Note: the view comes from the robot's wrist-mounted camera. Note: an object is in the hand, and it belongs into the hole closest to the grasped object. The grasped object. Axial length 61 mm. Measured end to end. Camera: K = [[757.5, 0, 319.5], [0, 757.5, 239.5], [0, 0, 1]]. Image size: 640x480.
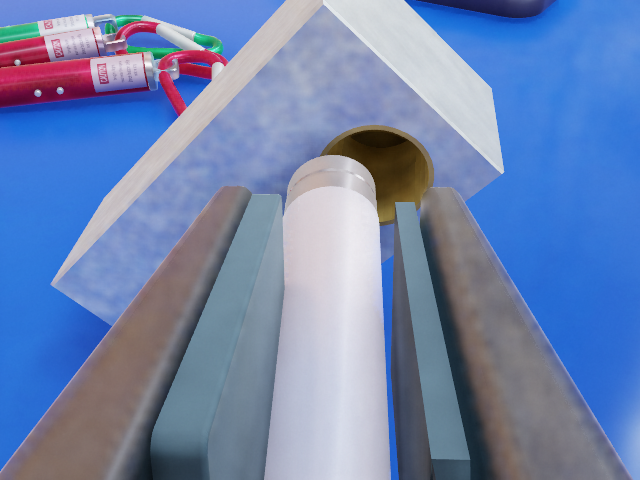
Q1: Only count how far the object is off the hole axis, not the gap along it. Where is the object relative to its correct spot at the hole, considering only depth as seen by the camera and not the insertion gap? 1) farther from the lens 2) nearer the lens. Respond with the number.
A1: 2

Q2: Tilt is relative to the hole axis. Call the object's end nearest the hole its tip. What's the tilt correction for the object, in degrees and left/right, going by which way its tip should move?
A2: 4° right

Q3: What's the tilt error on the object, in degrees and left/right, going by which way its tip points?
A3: 4° left

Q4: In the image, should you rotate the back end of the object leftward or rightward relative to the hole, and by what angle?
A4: Leftward, 4°

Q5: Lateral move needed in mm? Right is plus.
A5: 5.8 mm

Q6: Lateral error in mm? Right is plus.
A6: -5.8 mm

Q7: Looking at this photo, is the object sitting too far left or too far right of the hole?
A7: It's sitting too far left.

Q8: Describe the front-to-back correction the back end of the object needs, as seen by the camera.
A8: Leaning toward the camera

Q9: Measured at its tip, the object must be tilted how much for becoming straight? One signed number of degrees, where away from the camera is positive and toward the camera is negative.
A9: +3°
